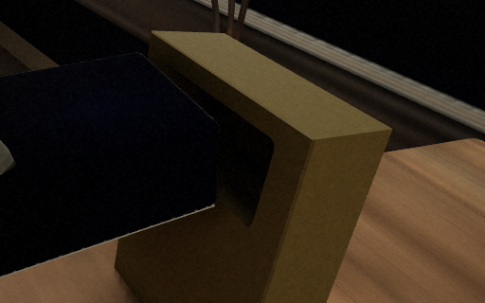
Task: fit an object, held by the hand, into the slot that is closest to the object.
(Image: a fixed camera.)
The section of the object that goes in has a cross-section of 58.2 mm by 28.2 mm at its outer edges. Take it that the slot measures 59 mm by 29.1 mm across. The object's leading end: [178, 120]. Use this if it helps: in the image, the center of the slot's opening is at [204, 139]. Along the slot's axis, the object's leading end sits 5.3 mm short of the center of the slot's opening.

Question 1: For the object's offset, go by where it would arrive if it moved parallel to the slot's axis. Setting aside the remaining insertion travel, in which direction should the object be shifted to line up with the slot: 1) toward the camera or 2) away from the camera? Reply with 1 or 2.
1

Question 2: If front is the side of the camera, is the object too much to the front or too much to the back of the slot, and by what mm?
Too much to the back, 5.6 mm.

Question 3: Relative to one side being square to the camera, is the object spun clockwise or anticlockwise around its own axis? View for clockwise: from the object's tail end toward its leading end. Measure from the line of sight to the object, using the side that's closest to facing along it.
Clockwise

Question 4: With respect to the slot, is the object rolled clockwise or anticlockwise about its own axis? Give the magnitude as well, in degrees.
Anticlockwise, 1 degree

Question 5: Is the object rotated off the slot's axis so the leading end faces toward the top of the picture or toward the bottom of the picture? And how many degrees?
Up, 8 degrees

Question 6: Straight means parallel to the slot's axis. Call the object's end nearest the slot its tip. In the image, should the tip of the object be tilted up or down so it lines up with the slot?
down

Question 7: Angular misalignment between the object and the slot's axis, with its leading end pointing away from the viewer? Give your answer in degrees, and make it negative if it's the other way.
-12

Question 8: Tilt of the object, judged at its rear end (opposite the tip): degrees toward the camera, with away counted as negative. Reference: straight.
-12°
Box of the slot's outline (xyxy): [151, 61, 276, 230]
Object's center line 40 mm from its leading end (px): [49, 152]
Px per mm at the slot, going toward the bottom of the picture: 3.2
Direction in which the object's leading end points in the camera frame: [0.86, -0.25, 0.44]
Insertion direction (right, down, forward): [0.77, -0.11, 0.63]
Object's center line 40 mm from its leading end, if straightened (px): [53, 131]
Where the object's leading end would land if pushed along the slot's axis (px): [192, 119]
